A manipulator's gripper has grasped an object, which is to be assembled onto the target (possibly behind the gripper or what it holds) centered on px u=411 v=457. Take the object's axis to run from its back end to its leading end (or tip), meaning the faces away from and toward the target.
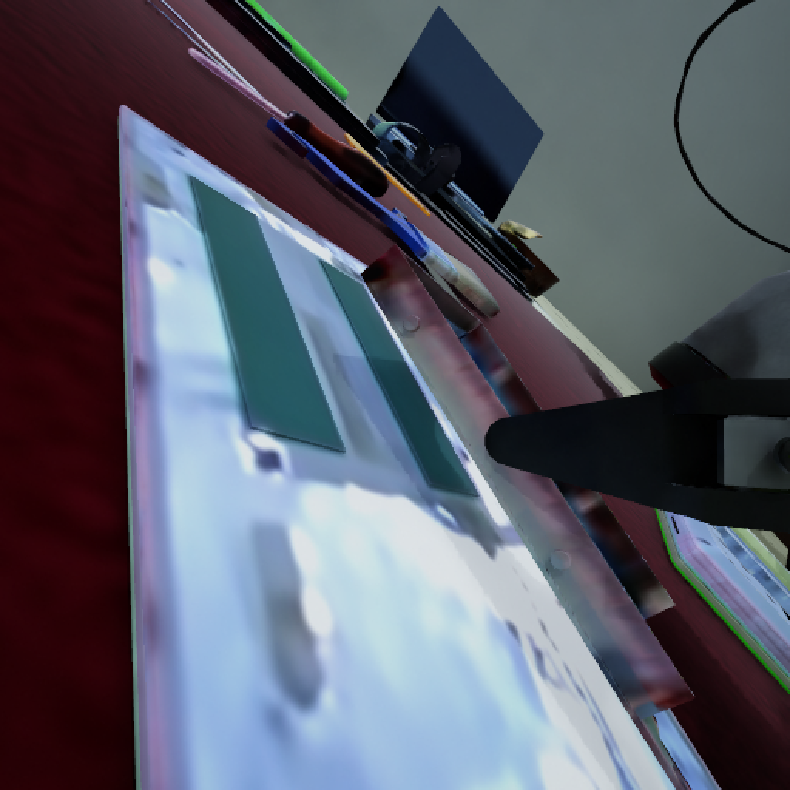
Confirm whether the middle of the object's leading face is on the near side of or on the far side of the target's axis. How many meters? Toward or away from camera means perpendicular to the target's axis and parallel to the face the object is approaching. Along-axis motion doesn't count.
0.0207 m to the far side

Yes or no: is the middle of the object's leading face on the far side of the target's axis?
yes

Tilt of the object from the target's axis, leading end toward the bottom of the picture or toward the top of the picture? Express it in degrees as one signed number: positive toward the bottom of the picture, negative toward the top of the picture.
-7

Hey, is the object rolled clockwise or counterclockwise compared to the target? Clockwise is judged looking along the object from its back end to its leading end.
counterclockwise

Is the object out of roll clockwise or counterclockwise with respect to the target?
counterclockwise

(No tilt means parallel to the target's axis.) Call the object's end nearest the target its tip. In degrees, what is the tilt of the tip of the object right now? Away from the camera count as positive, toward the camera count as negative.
-6°

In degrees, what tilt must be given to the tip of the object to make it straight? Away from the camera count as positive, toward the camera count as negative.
+6°

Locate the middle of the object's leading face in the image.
[527, 482]

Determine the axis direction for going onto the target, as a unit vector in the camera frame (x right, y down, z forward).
[-0.67, 0.65, 0.37]

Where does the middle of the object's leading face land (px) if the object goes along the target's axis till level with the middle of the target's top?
[495, 506]

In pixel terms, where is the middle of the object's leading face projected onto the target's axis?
[445, 427]
